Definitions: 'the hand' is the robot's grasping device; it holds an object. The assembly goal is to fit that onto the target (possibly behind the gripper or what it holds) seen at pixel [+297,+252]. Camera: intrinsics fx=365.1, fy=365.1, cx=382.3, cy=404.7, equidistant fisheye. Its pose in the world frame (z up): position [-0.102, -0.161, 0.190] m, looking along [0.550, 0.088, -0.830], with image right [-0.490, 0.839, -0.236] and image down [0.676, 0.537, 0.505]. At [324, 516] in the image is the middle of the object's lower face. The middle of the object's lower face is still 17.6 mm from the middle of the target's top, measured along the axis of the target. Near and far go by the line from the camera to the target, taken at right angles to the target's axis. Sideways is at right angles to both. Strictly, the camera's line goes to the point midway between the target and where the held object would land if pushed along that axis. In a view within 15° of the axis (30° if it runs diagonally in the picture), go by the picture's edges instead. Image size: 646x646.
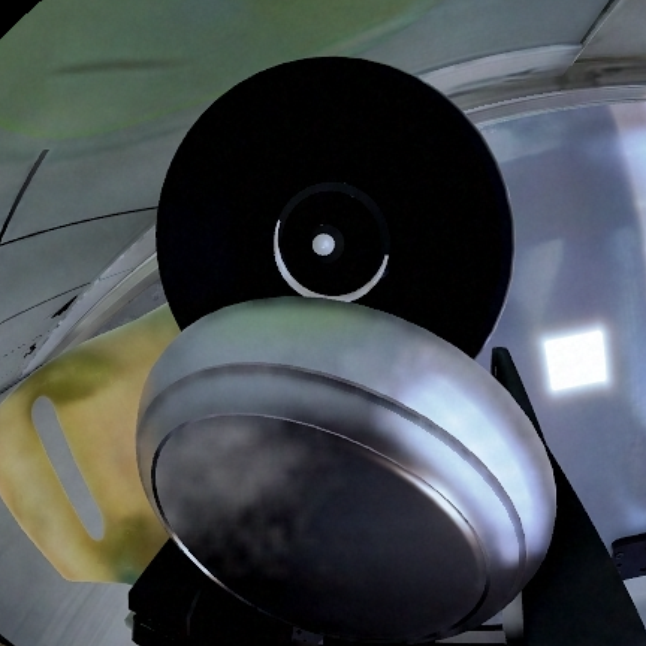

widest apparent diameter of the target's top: 378 px
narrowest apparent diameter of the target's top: 359 px
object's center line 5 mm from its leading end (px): [312, 542]
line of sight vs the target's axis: 28 degrees
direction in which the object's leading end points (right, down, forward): [0.20, -0.51, 0.84]
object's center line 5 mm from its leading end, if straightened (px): [311, 542]
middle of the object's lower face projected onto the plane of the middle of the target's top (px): [358, 445]

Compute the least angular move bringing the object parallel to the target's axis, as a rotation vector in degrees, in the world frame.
[2, 1, 0]

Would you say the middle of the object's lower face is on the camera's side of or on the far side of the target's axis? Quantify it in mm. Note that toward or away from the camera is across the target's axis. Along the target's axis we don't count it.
far side, 19 mm

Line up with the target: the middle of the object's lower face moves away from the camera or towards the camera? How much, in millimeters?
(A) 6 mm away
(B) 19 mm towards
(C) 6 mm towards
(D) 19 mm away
B

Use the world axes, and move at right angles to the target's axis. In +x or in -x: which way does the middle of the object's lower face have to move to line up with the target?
-x

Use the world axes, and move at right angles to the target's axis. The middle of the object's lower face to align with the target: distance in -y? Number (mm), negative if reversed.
24

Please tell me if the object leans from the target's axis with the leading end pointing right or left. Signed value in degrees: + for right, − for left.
-1

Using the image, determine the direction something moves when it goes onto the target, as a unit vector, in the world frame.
[0.00, 0.00, -1.00]
